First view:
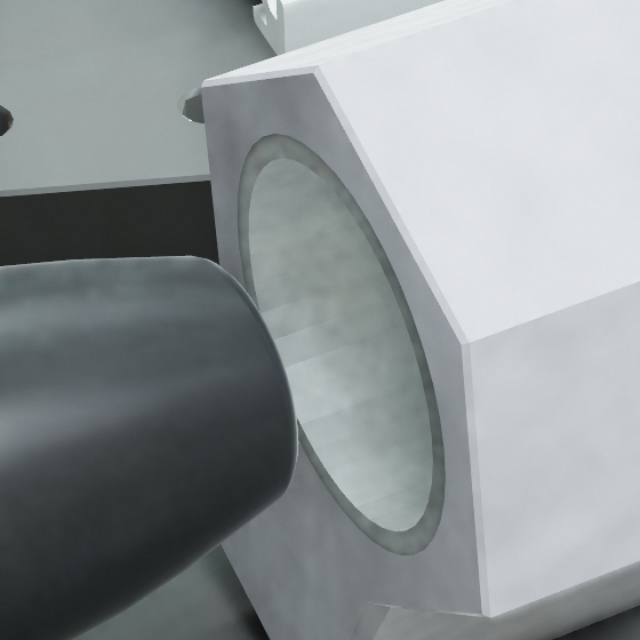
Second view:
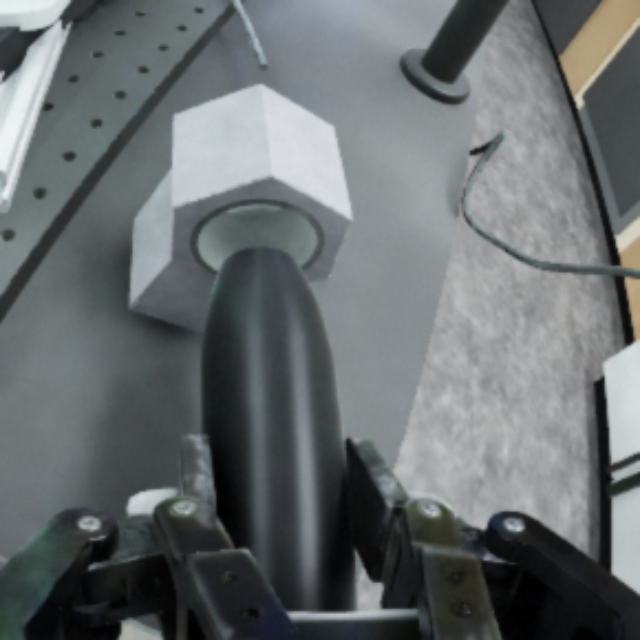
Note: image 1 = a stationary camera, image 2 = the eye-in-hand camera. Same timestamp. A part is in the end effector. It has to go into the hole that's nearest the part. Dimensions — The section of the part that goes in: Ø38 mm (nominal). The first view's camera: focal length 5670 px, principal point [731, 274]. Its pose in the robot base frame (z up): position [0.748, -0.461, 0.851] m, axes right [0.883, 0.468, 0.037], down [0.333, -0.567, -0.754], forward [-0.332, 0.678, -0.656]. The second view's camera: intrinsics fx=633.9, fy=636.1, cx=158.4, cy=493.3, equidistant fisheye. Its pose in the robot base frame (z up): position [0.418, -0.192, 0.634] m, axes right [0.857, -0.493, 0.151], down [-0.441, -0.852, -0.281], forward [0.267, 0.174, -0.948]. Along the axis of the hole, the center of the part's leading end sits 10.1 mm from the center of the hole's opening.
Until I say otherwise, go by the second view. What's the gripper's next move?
It's lined up and straight, so push it straight in.
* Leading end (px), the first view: [245, 374]
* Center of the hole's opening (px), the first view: [338, 345]
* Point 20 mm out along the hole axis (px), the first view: [155, 411]
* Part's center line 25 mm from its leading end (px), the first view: [13, 456]
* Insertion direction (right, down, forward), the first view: [0.86, -0.31, 0.41]
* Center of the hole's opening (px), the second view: [257, 244]
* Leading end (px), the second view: [258, 268]
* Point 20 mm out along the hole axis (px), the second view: [261, 294]
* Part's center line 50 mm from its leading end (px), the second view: [271, 411]
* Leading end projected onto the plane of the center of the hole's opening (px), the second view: [256, 243]
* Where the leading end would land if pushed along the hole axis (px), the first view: [337, 341]
